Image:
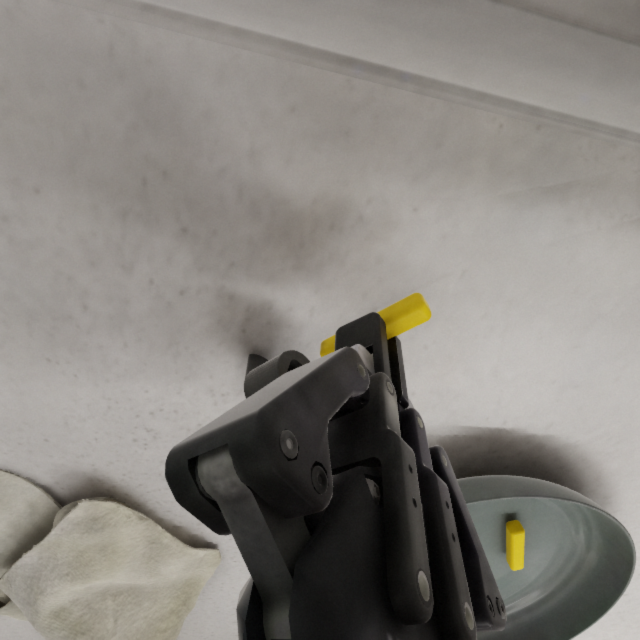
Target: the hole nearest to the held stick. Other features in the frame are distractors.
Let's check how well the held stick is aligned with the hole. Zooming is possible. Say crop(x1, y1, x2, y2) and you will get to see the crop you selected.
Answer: crop(230, 260, 410, 440)
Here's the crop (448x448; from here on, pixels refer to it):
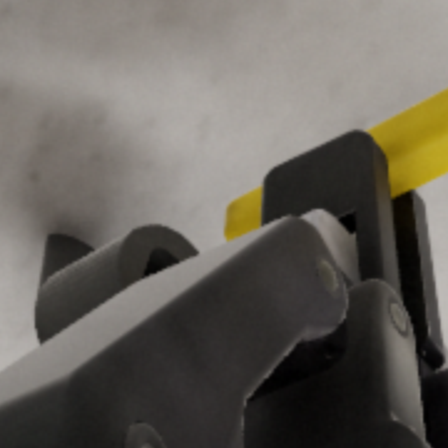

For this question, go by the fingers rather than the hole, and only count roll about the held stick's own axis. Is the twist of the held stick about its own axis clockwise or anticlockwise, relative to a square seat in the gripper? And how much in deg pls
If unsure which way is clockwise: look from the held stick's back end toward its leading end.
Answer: 3° clockwise

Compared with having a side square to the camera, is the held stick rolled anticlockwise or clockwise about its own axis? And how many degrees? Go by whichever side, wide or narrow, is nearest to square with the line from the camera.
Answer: 35° anticlockwise

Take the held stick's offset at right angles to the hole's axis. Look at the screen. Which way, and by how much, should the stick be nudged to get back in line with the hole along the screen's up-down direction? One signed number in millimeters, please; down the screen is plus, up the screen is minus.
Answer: +3 mm

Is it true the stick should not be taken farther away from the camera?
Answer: Yes

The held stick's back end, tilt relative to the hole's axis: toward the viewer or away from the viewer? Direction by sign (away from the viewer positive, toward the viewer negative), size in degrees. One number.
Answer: 14

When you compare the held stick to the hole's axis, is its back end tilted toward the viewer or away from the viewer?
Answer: Away

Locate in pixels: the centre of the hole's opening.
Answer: (170, 285)

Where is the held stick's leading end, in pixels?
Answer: (234, 238)

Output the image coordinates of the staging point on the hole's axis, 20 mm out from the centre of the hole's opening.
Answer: (242, 249)

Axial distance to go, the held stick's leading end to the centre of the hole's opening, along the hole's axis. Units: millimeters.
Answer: 18 mm

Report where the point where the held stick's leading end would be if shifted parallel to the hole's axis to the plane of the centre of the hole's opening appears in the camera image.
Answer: (172, 269)

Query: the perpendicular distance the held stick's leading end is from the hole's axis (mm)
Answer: 4
